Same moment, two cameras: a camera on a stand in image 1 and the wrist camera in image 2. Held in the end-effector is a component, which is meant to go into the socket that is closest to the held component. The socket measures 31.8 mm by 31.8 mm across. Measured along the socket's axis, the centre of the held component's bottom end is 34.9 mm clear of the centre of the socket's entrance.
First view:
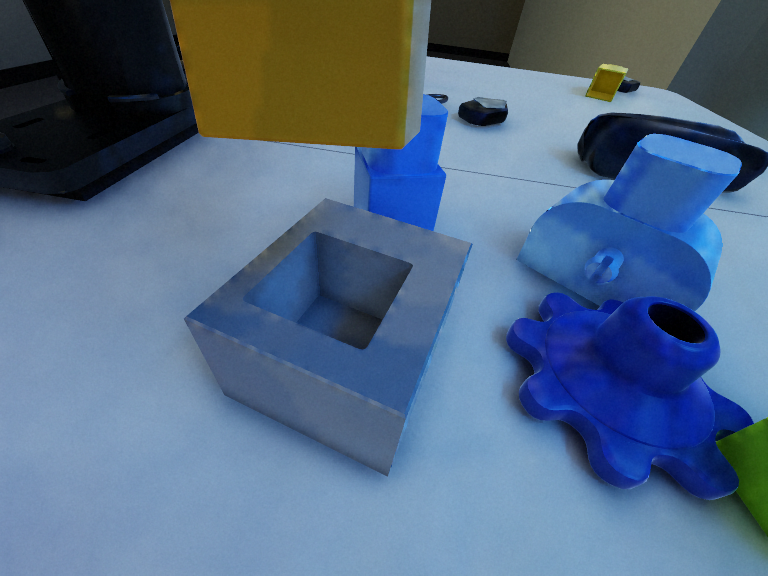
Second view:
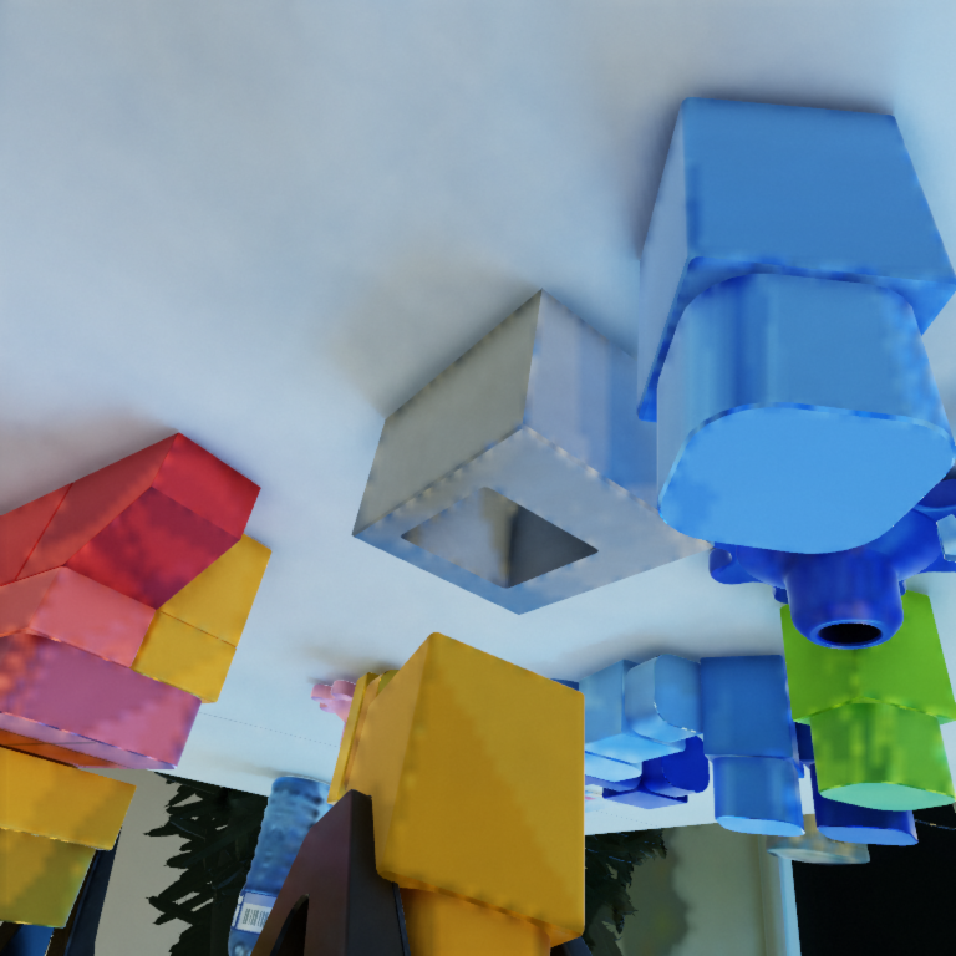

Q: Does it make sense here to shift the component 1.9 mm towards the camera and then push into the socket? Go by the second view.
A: No. That move goes the wrong way. Tilt the component's rear end 15° away from the camera, pivoting on its leading end. Turn it 12° clockwise, as seen from its rear end. Move the component 1.9 mm away from the camera. Then guide it straight in.
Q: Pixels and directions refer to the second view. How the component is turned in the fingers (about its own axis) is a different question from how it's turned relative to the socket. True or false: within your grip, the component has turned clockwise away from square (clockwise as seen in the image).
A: False
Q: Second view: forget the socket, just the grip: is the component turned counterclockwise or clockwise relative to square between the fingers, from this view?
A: counterclockwise
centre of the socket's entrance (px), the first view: x=334, y=280
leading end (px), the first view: x=329, y=134
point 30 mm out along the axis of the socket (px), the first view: x=332, y=165
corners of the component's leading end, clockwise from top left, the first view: x=195, y=136, x=285, y=125, x=420, y=132, x=403, y=150
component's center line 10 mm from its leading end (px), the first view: x=326, y=68
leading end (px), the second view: x=472, y=700
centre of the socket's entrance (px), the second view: x=496, y=543
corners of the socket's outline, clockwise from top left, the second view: x=398, y=536, x=485, y=485, x=601, y=551, x=505, y=589
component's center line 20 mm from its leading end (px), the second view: x=456, y=808
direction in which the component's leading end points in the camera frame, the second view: [0.12, -0.65, 0.75]
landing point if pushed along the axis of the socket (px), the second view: x=496, y=539
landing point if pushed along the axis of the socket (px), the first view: x=333, y=275
